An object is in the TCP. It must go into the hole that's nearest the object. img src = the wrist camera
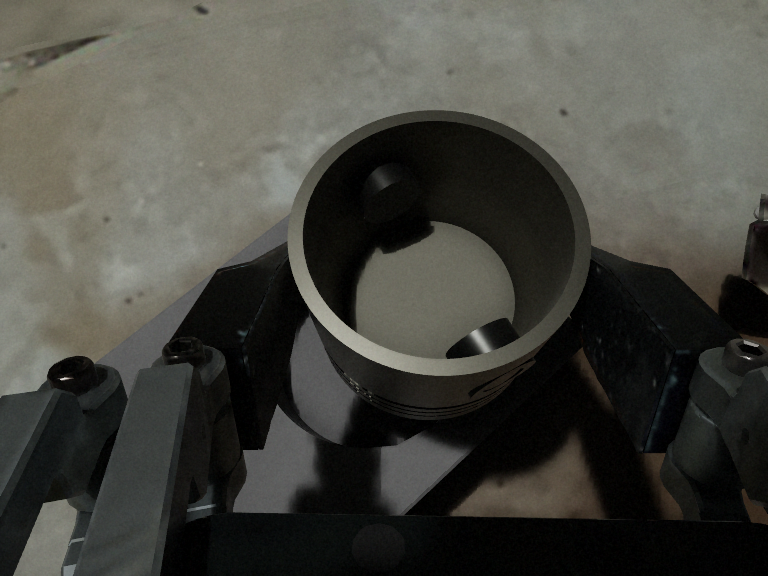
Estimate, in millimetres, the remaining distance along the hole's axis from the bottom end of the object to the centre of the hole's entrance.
Unclear when looking along the axis: probably 0 to 9 mm. A look from the side would help.
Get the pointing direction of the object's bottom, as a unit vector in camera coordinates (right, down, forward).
[0.02, 0.40, 0.92]
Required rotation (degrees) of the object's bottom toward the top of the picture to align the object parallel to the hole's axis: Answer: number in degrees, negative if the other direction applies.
+5.2
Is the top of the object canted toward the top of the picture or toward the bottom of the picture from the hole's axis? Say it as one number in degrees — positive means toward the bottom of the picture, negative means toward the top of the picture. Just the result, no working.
-5.2
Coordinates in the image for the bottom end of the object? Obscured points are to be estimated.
(425,313)
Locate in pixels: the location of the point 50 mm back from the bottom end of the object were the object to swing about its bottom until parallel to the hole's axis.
(434,247)
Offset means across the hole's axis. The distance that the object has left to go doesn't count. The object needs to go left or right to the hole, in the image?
Left
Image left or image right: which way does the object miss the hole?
Image right
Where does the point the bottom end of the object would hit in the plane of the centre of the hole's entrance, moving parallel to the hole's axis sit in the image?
(424,319)
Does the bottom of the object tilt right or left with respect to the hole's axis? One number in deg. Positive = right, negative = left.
-1.0
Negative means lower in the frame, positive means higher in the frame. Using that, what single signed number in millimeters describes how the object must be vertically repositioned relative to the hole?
-5 mm
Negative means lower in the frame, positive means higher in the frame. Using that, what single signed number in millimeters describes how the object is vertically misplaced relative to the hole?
+5 mm
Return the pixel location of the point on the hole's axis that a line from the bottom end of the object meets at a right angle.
(363,331)
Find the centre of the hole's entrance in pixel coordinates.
(364,335)
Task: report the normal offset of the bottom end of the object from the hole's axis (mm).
19 mm
